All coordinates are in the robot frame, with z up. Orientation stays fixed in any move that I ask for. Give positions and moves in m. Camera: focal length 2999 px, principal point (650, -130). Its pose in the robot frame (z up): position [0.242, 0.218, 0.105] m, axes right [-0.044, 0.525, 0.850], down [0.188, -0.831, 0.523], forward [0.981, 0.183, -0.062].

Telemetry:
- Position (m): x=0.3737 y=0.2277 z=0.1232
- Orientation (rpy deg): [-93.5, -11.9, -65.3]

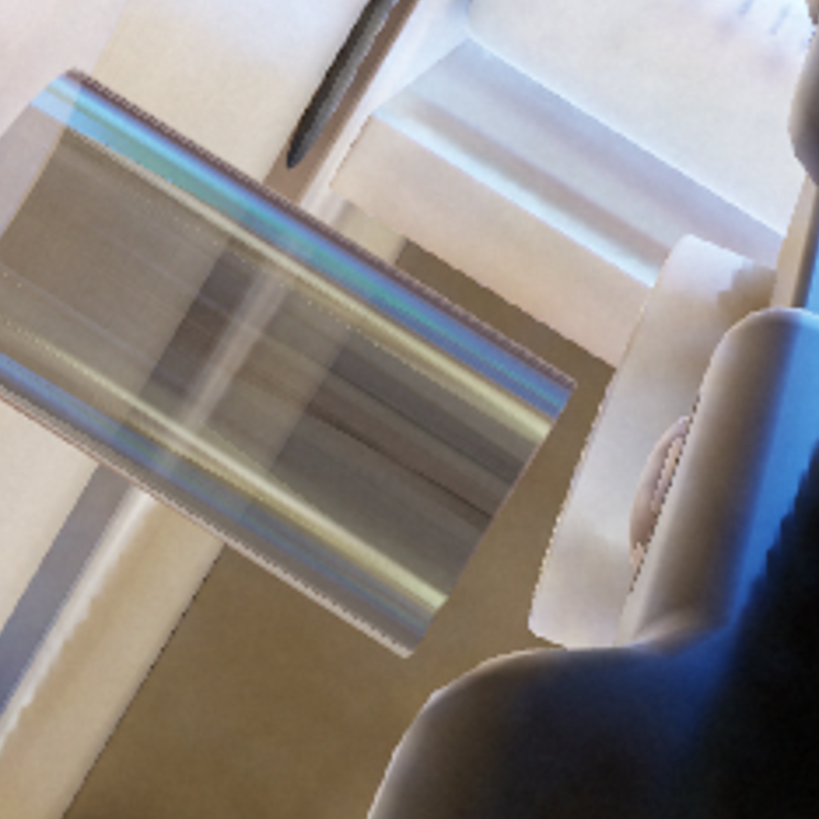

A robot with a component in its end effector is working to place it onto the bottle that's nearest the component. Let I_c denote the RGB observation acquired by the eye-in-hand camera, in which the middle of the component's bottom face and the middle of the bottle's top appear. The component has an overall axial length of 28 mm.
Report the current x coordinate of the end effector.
0.3737
